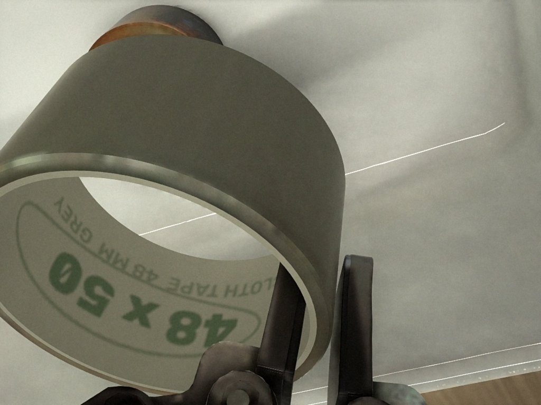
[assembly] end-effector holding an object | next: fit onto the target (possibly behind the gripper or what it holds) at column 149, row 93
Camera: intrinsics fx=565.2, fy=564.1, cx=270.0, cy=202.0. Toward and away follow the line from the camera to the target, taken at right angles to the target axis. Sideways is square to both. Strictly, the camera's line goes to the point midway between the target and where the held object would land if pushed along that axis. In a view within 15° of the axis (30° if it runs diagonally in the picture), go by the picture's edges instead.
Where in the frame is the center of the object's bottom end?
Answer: (195, 172)
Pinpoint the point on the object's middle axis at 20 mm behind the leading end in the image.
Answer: (177, 220)
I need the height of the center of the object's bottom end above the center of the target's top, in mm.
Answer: 36.7
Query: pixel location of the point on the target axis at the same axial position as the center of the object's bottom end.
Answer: (115, 141)
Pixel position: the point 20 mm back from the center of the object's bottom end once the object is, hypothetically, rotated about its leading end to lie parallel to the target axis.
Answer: (181, 209)
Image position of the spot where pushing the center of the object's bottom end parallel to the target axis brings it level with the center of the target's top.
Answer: (216, 119)
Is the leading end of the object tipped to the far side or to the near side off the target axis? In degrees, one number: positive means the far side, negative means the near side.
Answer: -11
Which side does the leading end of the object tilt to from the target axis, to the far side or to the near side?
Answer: near side
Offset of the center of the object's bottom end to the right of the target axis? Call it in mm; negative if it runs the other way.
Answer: 23.9
